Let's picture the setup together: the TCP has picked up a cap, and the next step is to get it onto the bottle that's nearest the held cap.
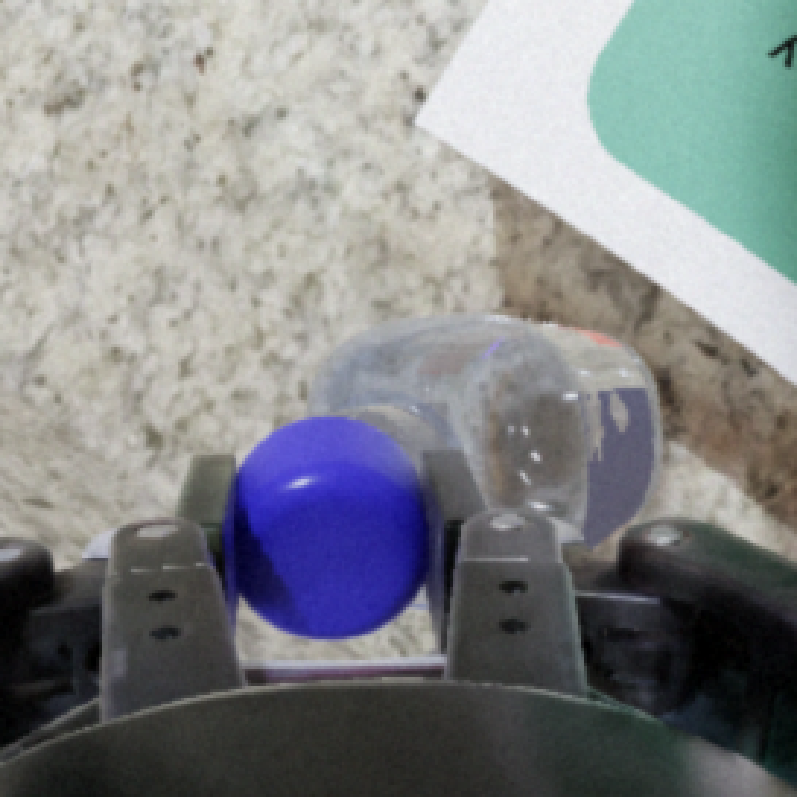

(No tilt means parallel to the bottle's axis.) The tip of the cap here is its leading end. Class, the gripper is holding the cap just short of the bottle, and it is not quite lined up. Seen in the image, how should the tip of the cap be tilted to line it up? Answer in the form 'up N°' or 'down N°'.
down 28°
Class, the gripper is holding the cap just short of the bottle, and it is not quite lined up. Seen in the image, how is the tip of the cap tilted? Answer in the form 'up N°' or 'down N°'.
up 28°
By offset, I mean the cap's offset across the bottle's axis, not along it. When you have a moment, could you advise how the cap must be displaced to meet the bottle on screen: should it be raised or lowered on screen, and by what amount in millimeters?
Raised, 2.2 mm
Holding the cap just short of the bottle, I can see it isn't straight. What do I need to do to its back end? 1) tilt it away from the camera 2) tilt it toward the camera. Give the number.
1
